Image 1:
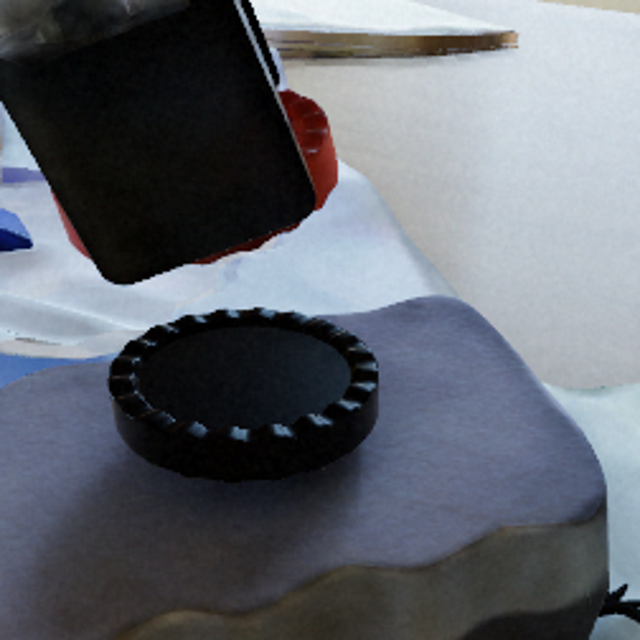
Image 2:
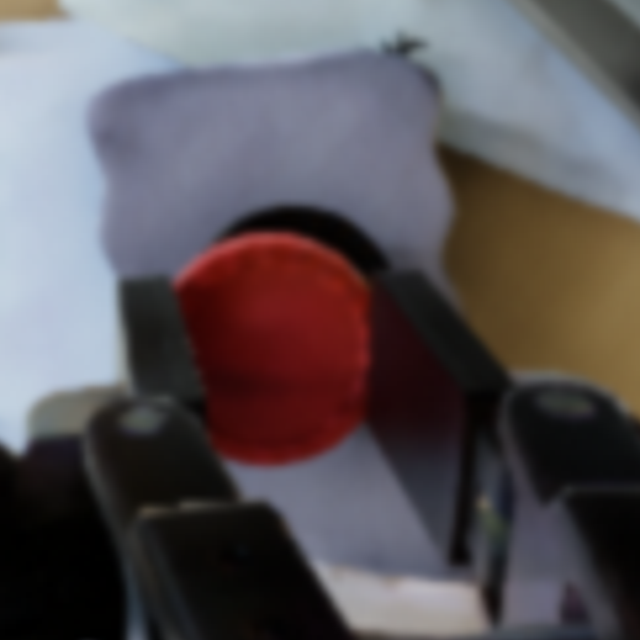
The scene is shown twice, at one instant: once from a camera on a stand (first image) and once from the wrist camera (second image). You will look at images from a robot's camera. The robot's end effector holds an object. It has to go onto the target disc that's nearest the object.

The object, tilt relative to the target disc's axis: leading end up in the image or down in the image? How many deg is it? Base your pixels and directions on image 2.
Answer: 12.0° up
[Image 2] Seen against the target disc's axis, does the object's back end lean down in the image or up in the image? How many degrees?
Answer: 12.0° down
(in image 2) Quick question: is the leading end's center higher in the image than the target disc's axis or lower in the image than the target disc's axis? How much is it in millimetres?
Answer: 4.0 mm lower
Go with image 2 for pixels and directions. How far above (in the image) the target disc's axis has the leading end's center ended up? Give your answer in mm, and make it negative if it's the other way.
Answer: -4.0
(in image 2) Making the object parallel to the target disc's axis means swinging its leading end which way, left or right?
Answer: right
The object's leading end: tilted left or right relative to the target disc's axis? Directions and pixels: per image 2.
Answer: left
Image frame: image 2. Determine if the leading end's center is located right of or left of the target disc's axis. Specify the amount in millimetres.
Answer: 5.6 mm left
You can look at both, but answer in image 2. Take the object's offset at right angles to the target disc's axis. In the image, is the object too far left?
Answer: Yes
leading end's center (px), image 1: [204, 194]
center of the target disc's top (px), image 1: [245, 364]
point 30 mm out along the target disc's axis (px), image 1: [241, 112]
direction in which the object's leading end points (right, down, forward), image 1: [0.14, 0.82, 0.56]
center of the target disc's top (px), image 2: [295, 308]
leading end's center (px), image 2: [267, 343]
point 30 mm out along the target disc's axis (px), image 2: [318, 318]
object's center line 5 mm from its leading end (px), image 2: [275, 353]
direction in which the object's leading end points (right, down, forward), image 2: [-0.06, -0.24, 0.97]
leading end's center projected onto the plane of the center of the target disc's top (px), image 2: [258, 334]
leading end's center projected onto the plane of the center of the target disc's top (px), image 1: [209, 343]
